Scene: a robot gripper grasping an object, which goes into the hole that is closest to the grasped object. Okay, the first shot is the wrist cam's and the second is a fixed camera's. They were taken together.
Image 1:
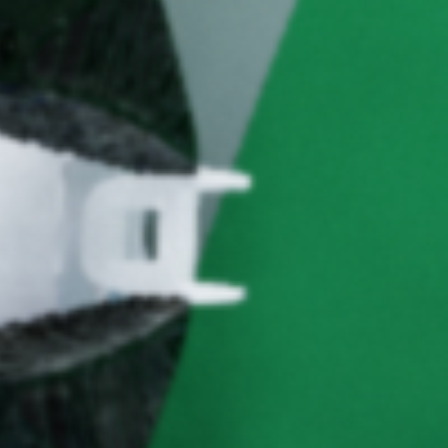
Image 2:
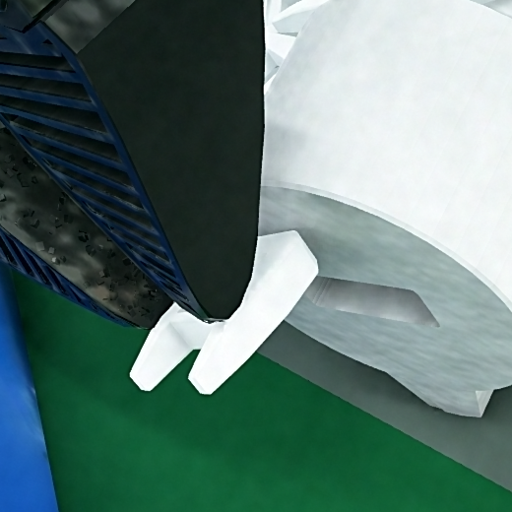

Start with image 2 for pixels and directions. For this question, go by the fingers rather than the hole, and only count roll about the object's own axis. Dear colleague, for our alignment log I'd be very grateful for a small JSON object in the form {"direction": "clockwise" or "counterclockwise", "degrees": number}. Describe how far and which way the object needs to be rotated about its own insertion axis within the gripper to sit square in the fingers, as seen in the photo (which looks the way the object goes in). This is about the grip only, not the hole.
{"direction": "counterclockwise", "degrees": 2}
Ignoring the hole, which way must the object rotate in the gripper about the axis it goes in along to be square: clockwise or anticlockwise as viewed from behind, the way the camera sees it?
anticlockwise
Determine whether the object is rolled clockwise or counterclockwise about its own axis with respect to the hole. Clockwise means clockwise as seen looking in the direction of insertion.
Counterclockwise
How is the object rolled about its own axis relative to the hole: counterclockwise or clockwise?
Counterclockwise
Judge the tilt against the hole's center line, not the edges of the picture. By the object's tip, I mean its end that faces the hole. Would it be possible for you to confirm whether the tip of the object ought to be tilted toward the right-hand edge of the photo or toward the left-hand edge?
It ought to be tilted toward the left-hand edge.
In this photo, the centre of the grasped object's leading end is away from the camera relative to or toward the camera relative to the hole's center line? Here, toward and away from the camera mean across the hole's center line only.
Toward
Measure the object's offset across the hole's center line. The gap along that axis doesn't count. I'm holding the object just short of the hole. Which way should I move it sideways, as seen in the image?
Right.
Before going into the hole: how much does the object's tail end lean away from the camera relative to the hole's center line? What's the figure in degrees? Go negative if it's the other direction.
-8
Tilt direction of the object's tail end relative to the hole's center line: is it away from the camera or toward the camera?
Toward
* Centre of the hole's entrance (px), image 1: (107, 231)
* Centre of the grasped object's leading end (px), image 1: (90, 233)
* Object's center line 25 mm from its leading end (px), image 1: (213, 236)
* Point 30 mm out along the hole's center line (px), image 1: (260, 237)
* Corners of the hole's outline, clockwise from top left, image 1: (110, 155), (123, 178), (104, 308), (90, 290)
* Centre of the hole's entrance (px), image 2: (361, 298)
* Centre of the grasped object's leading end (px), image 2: (287, 249)
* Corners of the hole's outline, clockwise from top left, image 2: (284, 270), (415, 290), (442, 328), (315, 306)
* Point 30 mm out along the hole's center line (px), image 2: (281, 457)
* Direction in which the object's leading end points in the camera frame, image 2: [0.62, -0.70, 0.36]
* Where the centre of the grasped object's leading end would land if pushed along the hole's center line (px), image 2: (290, 242)
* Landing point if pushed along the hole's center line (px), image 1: (83, 233)
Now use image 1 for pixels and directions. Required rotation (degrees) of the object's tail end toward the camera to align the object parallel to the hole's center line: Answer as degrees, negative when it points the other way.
-16
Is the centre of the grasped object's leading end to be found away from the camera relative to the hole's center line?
No
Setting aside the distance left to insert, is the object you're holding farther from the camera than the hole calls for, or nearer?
Nearer
